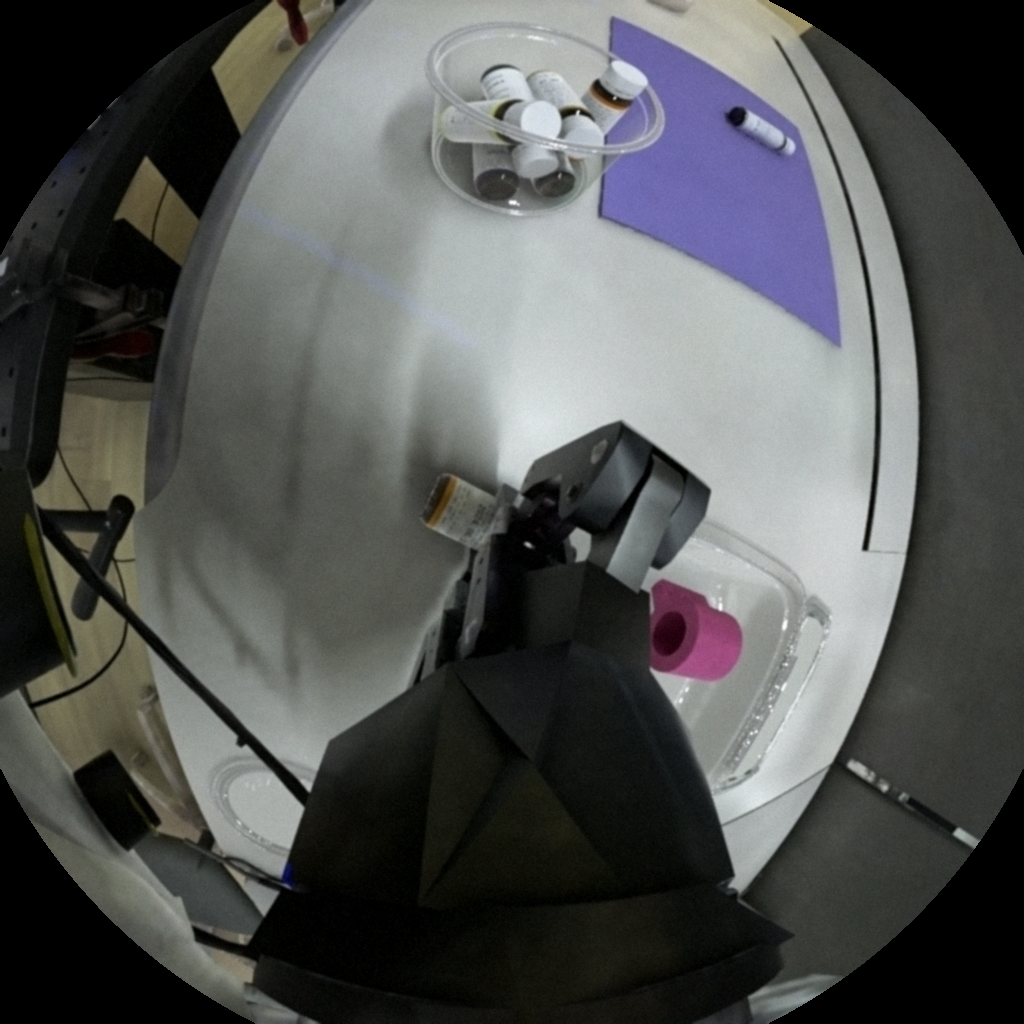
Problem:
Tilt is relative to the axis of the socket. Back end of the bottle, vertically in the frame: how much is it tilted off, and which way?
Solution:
5°, up
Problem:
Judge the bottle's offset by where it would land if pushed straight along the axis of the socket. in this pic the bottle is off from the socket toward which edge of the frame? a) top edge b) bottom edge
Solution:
a
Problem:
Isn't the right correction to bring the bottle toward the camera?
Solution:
Yes
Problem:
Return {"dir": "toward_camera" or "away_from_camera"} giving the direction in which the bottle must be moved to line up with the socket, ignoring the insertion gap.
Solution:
{"dir": "toward_camera"}
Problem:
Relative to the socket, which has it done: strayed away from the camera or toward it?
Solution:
away
